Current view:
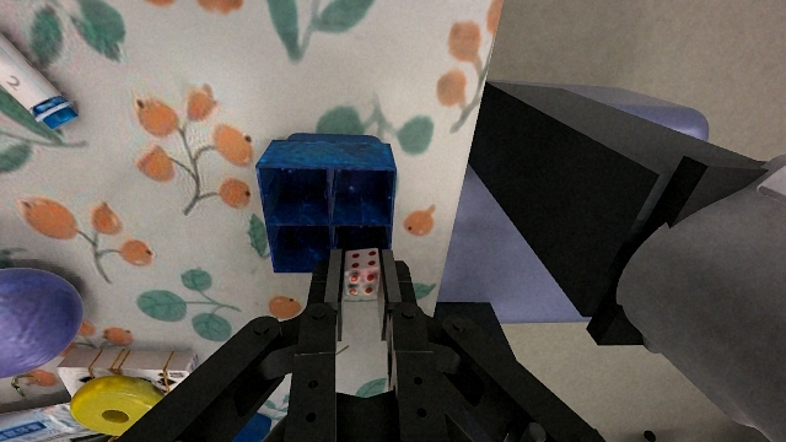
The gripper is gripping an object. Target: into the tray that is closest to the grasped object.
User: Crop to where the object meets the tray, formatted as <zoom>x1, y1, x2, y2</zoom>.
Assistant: <zoom>280, 180, 410, 310</zoom>
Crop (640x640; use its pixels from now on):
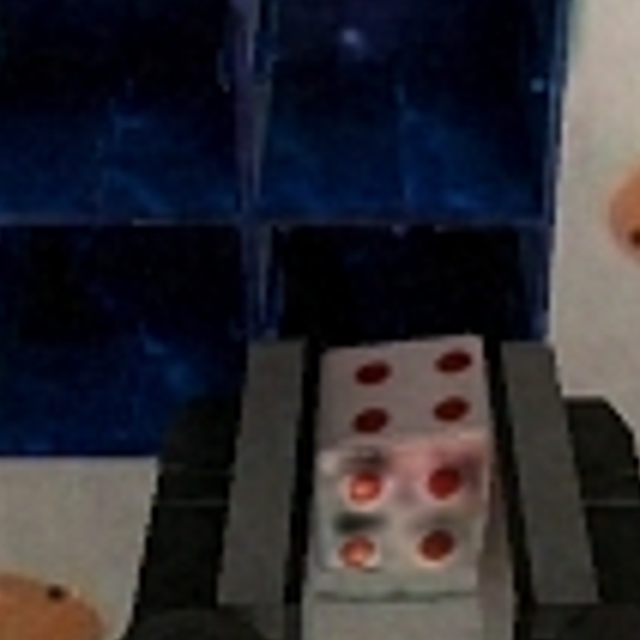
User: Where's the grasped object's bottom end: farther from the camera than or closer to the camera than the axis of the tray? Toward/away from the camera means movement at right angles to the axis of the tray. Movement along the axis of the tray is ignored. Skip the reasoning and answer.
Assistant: Closer
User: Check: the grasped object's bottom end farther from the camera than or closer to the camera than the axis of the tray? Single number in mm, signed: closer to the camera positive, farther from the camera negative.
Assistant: 2.2
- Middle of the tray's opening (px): (397, 344)
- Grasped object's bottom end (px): (401, 397)
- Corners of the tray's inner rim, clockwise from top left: (255, 226), (541, 229), (525, 450), (262, 452)
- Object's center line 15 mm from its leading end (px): (404, 500)
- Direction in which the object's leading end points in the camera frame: [-0.10, -0.53, 0.84]
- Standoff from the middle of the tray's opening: 11.9 mm
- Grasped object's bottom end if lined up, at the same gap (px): (398, 415)
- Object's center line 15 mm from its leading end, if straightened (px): (403, 499)
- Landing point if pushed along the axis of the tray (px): (399, 327)
